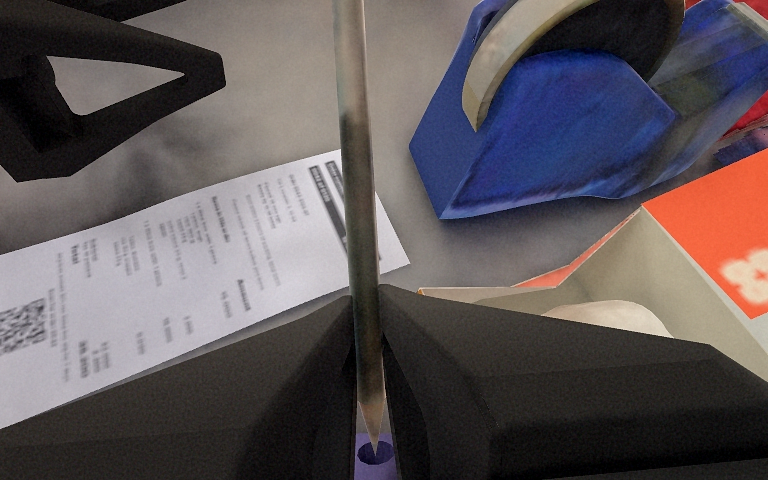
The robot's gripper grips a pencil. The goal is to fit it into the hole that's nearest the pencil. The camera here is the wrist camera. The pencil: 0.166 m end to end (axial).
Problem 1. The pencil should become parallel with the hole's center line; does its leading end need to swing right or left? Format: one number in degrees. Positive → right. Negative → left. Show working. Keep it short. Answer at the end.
Leading end at (375, 456)
50 mm back along its center line: (364, 273)
If it were straight, that would be at (363, 273)
The difference has a component of 1.2 px right
At about 3.76 px/mm, that's 1.2 / 3.76 = 0.3 mm
Its rear end leans asin(0.3 / 50) = 0° that way
Final answer: 0

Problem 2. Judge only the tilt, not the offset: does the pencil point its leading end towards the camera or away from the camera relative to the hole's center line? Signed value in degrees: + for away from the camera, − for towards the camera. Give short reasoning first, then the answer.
Leading end at (375, 456)
50 mm back along its center line: (364, 273)
If it were straight, that would be at (363, 273)
The difference has a component of 0.5 px away from the camera
At about 0.52 px/mm, that's 0.5 / 0.52 = 1.0 mm
Its rear end leans asin(1.0 / 50) = 1° that way, so its leading end points towards the camera
Final answer: -1

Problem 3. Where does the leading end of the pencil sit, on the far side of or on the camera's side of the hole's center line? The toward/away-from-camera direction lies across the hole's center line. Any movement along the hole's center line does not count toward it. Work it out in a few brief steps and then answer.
Leading end at (375, 456), hole at (375, 452)
Gap along the axis ≈ 1.1 mm
Pushed straight in, it lands at (375, 460)
Its miss has a component of 7.9 px towards the camera
Scale that way ≈ 2.35 px/mm
Offset = 7.9 / 2.35 = 3.4 mm
Final answer: camera's side

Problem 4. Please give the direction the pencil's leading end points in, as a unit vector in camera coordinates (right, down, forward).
[0.06, 1.00, 0.03]

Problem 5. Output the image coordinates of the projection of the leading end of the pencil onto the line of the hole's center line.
(375, 448)
